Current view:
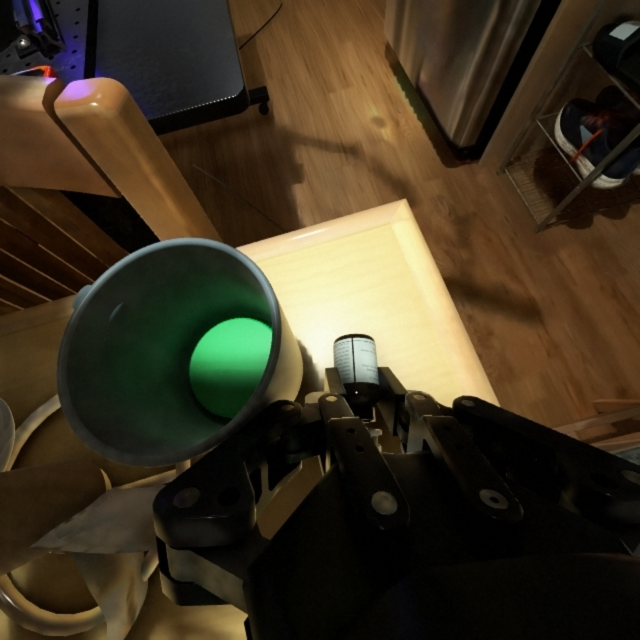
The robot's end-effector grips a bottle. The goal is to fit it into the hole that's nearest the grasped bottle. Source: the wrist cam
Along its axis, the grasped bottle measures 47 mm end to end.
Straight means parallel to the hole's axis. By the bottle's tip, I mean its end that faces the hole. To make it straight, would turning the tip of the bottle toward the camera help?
No
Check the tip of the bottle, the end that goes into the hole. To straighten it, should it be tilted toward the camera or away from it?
Away from it
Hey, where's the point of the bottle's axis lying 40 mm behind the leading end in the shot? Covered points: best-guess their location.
(354, 351)
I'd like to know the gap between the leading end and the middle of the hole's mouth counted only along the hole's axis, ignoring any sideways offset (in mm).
4 mm
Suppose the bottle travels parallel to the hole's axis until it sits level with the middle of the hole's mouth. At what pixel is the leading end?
(359, 429)
